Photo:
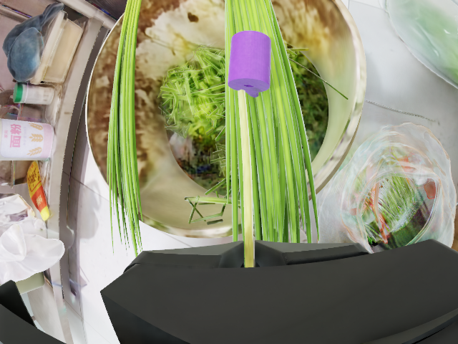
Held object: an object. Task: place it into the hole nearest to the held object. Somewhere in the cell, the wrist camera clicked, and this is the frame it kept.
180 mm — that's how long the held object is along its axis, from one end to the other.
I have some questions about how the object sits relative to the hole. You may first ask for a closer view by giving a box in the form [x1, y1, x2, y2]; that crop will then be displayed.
[200, 40, 300, 140]
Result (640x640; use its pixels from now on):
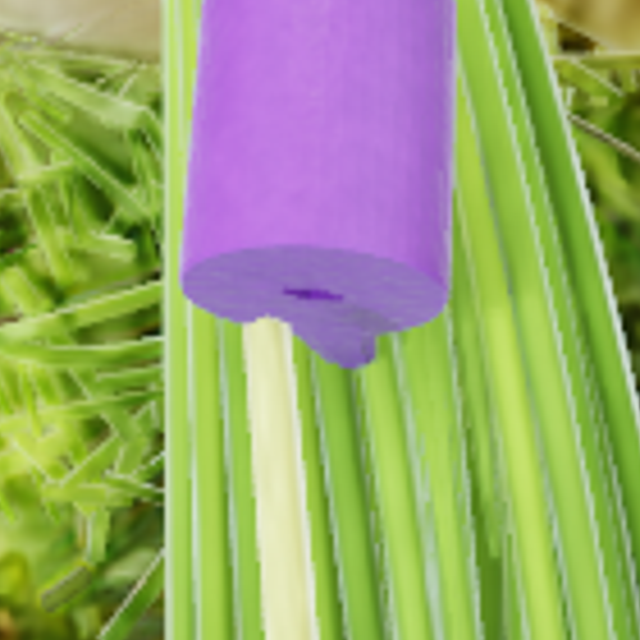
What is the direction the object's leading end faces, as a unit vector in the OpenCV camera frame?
[-0.03, -1.00, 0.04]
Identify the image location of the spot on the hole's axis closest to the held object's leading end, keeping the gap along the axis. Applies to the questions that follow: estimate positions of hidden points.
(310, 346)
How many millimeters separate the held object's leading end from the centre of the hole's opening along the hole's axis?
5 mm
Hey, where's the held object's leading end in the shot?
(265, 316)
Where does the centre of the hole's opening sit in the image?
(313, 294)
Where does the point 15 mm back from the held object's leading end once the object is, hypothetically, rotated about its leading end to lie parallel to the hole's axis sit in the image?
(254, 485)
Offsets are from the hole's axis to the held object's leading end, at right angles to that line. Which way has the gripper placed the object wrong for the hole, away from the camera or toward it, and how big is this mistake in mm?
Toward the camera, 8 mm.
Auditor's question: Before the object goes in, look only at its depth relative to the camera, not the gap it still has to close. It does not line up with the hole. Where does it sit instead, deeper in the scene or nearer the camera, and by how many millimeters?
Nearer the camera, 8 mm
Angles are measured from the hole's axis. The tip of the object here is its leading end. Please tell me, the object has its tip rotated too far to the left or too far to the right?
Too far to the left.
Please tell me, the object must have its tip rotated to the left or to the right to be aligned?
To the right.
